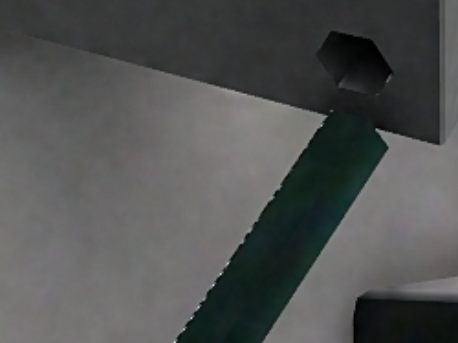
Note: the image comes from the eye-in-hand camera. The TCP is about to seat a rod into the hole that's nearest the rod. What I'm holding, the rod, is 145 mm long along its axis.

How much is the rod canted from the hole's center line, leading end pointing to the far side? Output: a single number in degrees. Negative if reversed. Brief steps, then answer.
If it were straight, the rod would be seen about 55° from end-on
It's seen about 58° from end-on
Its tail end leans 58 - 55 = 3° to the far side, so its leading end points to the near side
Answer: -3
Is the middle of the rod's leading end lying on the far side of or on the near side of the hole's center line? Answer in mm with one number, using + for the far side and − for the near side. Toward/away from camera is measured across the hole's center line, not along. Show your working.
Leading end at (353, 136), hole at (354, 64)
Gap along the axis ≈ 2.9 mm
Pushed straight in, it lands at (366, 116)
Its miss has a component of 37.5 px to the far side
Scale that way ≈ 6.36 px/mm
Offset = 37.5 / 6.36 = 5.9 mm
Answer: 5.9
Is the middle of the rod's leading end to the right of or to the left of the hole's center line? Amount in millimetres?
Right, 4.0 mm
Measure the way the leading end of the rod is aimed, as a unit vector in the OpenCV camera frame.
[0.55, -0.80, 0.23]
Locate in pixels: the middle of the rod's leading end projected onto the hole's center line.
(340, 84)
